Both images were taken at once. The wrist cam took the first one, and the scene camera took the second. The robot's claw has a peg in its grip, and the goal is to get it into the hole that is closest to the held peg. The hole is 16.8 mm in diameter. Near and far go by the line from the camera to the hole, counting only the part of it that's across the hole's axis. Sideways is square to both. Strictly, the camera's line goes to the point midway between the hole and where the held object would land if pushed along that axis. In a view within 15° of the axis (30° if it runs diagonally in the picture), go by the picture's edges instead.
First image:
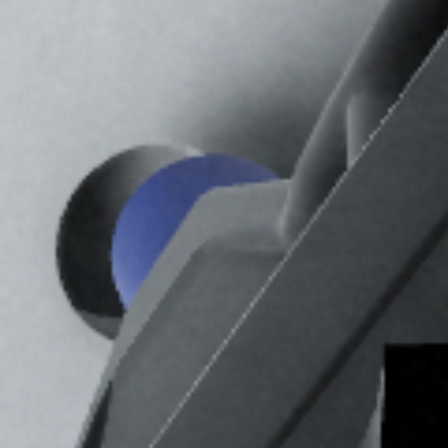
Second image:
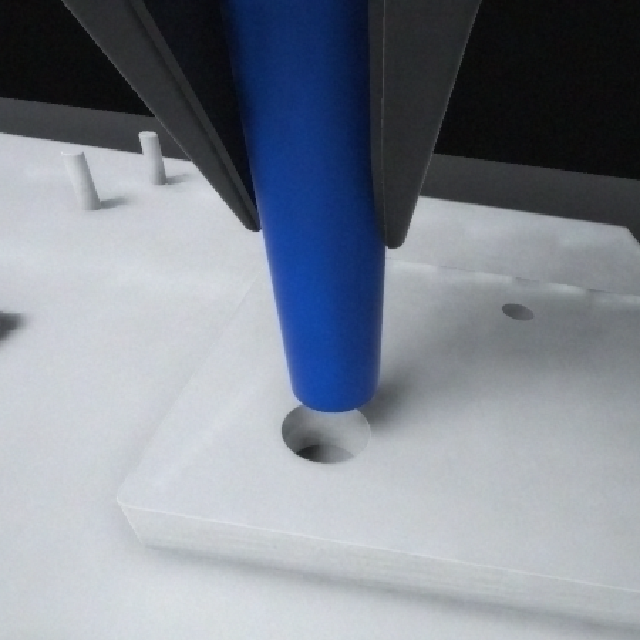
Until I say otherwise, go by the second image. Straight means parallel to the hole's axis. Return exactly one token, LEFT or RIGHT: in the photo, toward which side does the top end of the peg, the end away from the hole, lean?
LEFT
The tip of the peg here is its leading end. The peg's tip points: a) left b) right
b
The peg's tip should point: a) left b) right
a
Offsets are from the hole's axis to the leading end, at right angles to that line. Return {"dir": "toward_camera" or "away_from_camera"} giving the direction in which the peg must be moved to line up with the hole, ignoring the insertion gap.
{"dir": "toward_camera"}
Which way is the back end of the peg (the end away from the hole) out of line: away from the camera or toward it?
Toward it
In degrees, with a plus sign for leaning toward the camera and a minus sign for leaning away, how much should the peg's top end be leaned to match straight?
-6.0°
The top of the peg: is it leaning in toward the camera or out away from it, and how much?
In toward the camera, 6.0 degrees
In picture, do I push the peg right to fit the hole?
No
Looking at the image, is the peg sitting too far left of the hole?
No
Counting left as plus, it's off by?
-1.1 mm
